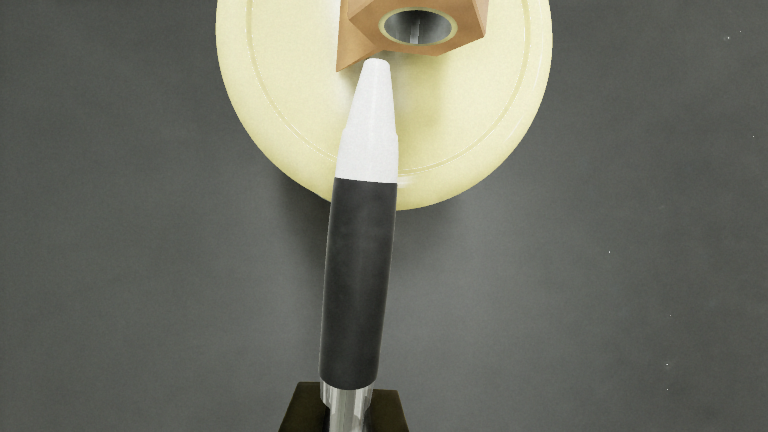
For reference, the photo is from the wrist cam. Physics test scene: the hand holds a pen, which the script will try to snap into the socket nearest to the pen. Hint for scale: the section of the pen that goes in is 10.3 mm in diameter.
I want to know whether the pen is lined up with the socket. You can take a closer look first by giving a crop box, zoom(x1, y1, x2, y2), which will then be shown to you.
zoom(230, 0, 640, 410)
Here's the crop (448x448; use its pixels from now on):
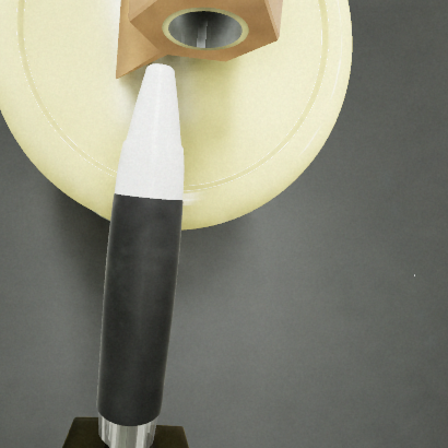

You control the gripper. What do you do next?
Swing the pen's back end 4 degrees toward the viewer, pivoting on its leading end. Move the pen 6 mm to the right and 3 mm away from the viewer. Then guide it straight in.
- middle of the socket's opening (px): [204, 31]
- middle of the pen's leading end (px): [160, 67]
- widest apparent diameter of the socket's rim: 74 px
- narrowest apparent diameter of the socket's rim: 37 px
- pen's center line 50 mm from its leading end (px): [131, 387]
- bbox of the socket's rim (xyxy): [168, 11, 242, 47]
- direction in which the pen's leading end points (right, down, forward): [0.10, -0.99, -0.14]

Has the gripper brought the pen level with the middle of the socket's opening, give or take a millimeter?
no
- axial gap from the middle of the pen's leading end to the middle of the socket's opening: 7 mm
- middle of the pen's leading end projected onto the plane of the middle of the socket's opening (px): [164, 18]
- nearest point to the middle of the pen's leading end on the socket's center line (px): [201, 78]
